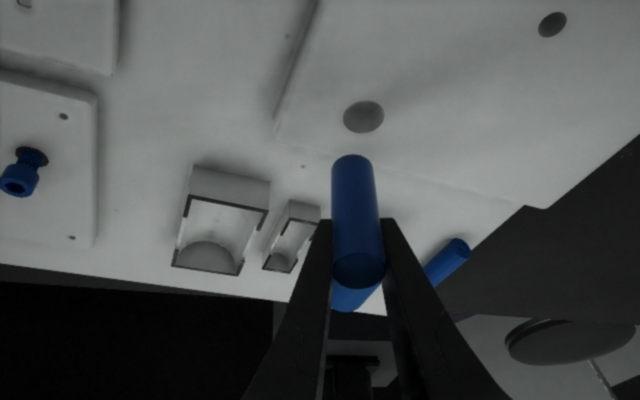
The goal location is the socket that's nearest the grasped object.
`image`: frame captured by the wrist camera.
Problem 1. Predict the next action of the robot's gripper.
Swing the grasped object's back end 11 deg away from the camera, pivoting on its leading end. Move the grasped object 7 mm right and 4 mm toward the camera. Then slide it straight in.
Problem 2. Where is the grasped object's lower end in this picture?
x=352, y=171
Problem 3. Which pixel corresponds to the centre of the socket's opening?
x=363, y=117
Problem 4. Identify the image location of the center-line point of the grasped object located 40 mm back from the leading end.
x=358, y=248
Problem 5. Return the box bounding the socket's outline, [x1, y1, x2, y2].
[342, 101, 384, 133]
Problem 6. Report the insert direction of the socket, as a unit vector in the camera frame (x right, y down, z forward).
[-0.04, -0.77, 0.64]
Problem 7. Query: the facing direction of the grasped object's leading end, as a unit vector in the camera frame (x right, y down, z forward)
[0.01, -0.64, 0.77]
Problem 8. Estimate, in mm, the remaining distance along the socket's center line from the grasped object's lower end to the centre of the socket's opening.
25 mm
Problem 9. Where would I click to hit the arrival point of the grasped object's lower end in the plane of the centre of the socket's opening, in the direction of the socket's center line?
x=346, y=127
